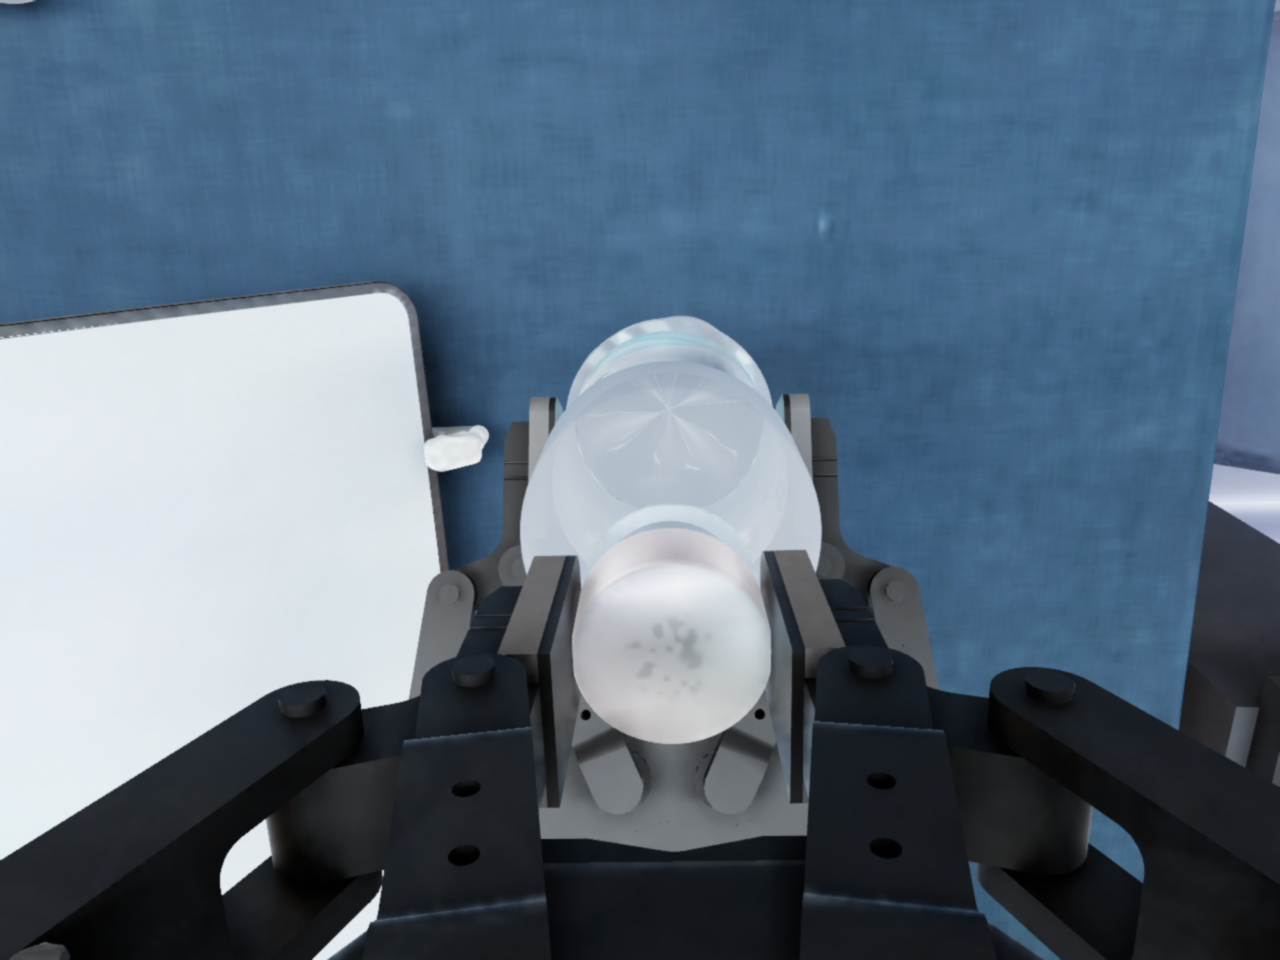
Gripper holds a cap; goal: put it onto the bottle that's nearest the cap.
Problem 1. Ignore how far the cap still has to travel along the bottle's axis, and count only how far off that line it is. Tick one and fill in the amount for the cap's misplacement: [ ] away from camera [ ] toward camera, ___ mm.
Toward camera, 2.8 mm
